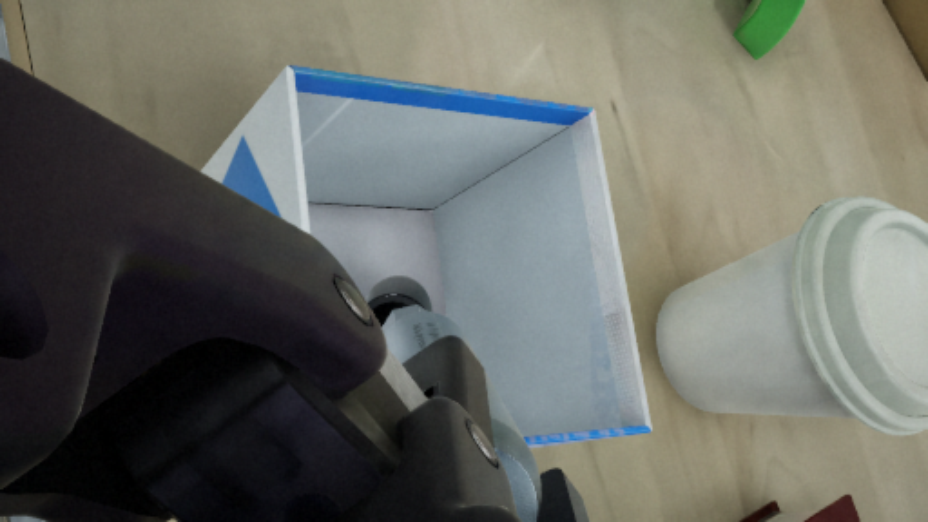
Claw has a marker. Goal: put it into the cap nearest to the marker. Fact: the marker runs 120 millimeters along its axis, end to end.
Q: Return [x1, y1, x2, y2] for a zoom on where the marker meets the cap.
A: [330, 190, 520, 380]
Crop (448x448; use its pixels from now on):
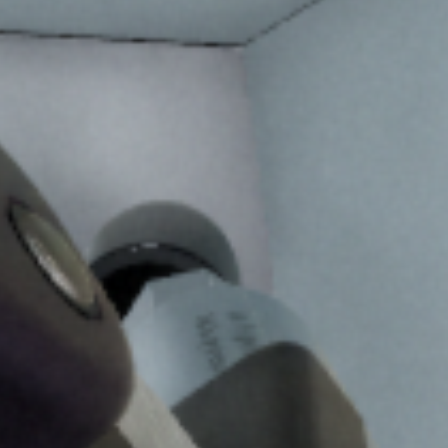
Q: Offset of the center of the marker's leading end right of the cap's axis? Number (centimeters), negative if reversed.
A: 0.56
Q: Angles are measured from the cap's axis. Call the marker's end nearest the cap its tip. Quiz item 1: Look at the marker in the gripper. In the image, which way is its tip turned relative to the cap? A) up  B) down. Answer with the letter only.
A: B
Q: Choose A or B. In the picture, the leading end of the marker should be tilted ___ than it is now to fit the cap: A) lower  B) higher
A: B
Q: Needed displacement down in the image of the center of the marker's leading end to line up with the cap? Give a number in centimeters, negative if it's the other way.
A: 0.41
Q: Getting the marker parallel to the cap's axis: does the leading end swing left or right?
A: Right
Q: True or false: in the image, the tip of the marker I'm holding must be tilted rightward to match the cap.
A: True
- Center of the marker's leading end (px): (192, 342)
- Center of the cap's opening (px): (149, 335)
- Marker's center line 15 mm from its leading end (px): (199, 369)
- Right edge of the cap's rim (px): (225, 334)
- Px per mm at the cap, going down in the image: 8.2
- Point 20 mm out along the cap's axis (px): (141, 378)
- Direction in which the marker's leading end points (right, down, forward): [-0.11, -0.11, 0.99]
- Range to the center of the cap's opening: 25.2 cm
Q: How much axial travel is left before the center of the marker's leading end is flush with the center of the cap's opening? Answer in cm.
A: Hard to tell from nearly end-on: roughly 1.10 to 3.80 cm. A side view would help.
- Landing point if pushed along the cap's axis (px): (196, 301)
